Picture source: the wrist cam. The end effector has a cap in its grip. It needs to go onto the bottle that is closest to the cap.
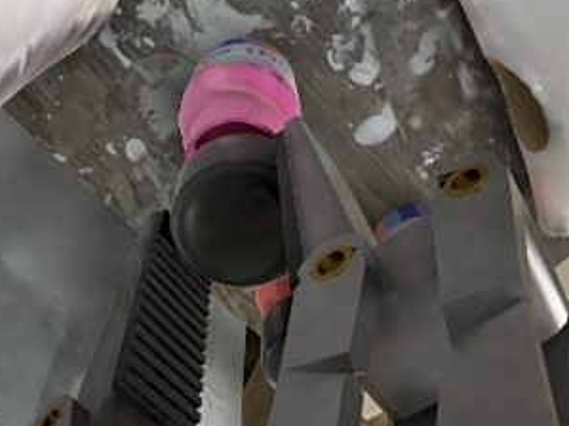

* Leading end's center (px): (243, 196)
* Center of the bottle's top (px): (235, 167)
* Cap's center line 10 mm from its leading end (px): (243, 215)
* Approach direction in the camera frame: [-0.03, -0.45, 0.89]
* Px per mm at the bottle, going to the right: 3.8
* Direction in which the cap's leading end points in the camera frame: [-0.04, -0.46, 0.89]
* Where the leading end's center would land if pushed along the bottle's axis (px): (244, 190)
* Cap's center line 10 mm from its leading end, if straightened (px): (242, 214)

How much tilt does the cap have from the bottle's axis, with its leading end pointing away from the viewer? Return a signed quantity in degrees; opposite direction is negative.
-1

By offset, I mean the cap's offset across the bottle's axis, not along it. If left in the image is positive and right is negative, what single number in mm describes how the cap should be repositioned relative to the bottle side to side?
+2.6 mm

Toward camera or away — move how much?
6.5 mm toward the camera.

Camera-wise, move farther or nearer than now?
Nearer
